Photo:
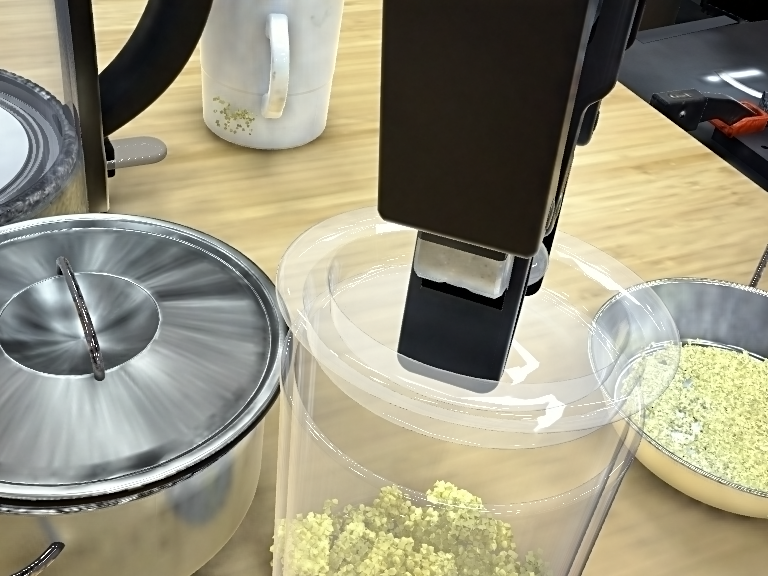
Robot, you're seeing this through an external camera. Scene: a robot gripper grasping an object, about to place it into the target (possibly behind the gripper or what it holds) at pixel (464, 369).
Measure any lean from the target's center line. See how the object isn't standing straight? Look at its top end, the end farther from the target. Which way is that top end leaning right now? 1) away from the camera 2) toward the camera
1

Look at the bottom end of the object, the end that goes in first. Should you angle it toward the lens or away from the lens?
away

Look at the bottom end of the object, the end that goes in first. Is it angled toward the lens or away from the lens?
toward
